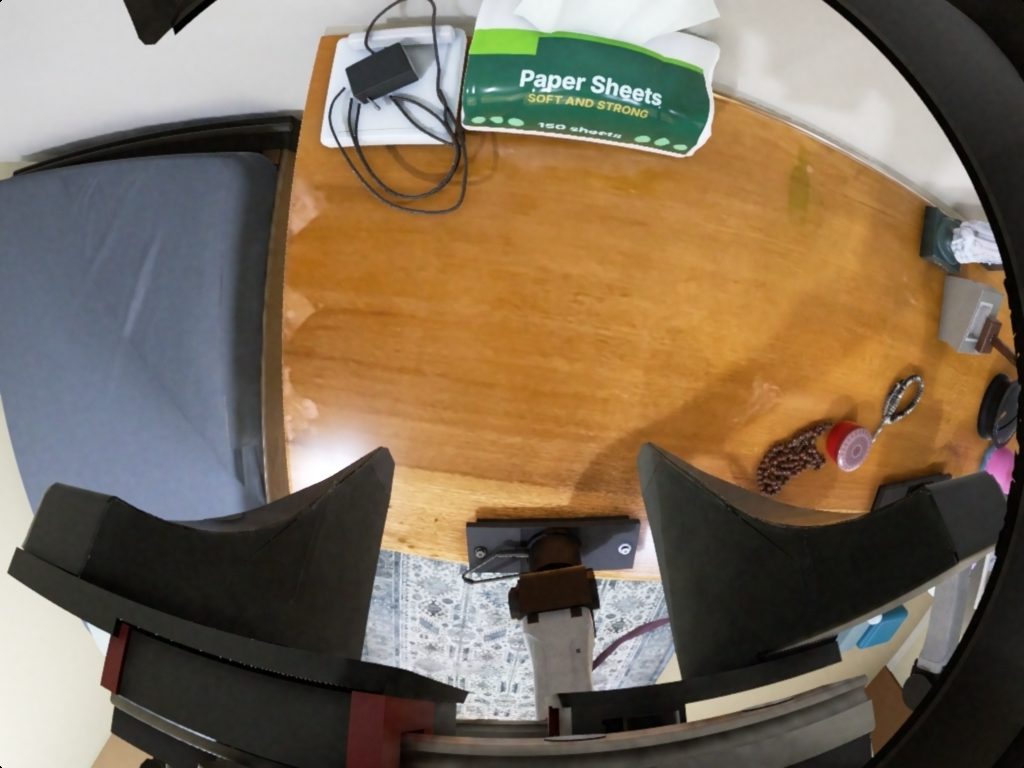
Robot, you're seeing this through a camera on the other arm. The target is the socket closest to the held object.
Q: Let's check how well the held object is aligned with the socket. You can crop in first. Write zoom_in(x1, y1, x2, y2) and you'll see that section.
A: zoom_in(924, 300, 1024, 400)
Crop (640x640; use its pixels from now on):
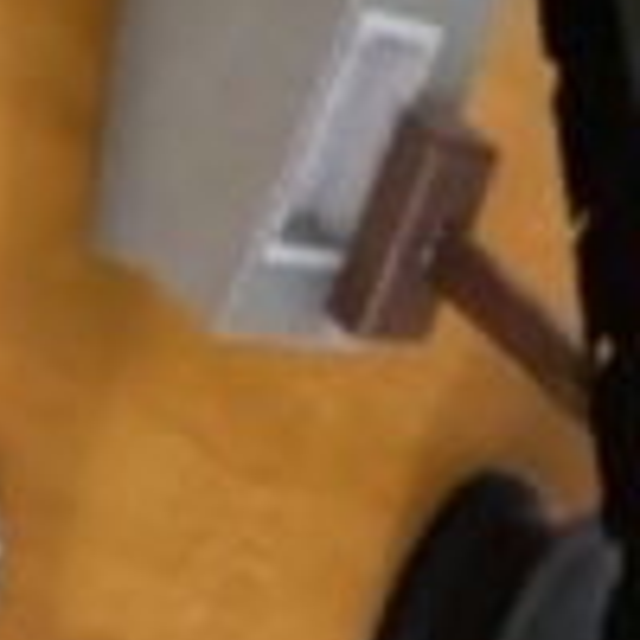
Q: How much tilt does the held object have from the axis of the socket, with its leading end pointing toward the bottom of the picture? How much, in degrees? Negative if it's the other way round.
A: 0.5
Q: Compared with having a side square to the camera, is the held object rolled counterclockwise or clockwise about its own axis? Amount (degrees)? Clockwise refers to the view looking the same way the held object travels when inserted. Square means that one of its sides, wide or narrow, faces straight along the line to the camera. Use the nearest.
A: counterclockwise, 16.6°
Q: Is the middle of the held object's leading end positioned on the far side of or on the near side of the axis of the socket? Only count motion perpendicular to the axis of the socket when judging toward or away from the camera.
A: far side
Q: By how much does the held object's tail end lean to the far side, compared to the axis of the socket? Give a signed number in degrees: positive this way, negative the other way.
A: -3.9
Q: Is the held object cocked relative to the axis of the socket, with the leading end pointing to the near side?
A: no
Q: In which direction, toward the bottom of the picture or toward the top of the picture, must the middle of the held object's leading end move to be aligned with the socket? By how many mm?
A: up, 7 mm
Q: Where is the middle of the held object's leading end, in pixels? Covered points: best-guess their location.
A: (395, 216)
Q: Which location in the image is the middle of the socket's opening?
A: (354, 143)
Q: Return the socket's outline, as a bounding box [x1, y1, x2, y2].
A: [273, 27, 432, 253]
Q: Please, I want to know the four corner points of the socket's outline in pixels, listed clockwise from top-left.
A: (362, 27), (432, 43), (344, 253), (273, 244)
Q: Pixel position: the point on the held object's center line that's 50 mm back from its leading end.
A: (525, 333)
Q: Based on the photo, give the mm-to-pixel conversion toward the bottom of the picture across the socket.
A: 4.2
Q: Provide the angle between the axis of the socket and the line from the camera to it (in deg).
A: 60.5°
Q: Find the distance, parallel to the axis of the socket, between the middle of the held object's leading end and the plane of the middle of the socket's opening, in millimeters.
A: 3 mm
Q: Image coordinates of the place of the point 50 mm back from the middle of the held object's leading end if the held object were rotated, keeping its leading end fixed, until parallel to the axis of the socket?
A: (528, 339)
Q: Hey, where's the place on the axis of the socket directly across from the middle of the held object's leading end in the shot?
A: (364, 151)
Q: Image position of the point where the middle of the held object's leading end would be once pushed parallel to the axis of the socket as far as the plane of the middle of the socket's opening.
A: (386, 208)
